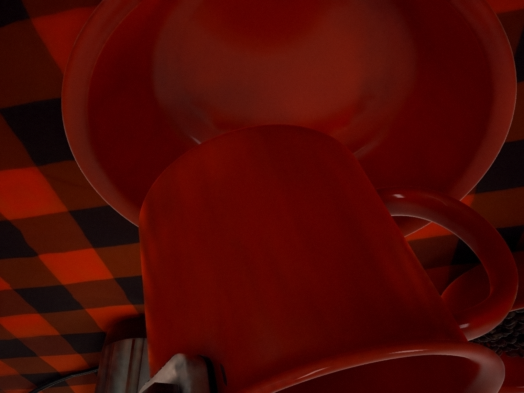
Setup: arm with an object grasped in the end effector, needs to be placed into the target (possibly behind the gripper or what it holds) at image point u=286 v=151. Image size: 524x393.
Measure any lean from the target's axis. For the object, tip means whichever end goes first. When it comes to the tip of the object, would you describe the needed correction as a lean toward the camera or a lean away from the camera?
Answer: Toward
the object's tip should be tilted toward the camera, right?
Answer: yes
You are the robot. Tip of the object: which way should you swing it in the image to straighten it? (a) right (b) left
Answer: a
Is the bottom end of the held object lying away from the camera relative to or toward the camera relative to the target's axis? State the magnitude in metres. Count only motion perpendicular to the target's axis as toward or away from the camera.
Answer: 0.003 m away
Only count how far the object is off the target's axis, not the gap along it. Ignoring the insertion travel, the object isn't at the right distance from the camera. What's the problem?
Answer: It's too far from the camera.
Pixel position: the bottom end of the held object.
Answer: [253, 209]
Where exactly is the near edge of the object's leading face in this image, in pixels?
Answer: [245, 123]
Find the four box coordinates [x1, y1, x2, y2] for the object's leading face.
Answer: [141, 121, 356, 275]
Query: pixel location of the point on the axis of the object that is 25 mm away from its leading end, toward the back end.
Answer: [271, 266]
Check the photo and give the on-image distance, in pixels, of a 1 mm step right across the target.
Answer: 2.7
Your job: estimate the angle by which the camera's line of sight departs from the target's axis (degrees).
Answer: 46
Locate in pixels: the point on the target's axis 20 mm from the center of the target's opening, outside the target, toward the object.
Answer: [288, 192]
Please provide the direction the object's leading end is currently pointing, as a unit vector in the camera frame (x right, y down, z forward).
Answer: [-0.25, -0.71, 0.66]
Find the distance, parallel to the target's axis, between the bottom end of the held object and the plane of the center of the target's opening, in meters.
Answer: 0.025 m
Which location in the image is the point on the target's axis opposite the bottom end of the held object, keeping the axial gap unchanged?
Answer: [289, 203]
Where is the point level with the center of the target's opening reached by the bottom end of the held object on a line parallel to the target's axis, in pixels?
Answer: [253, 157]
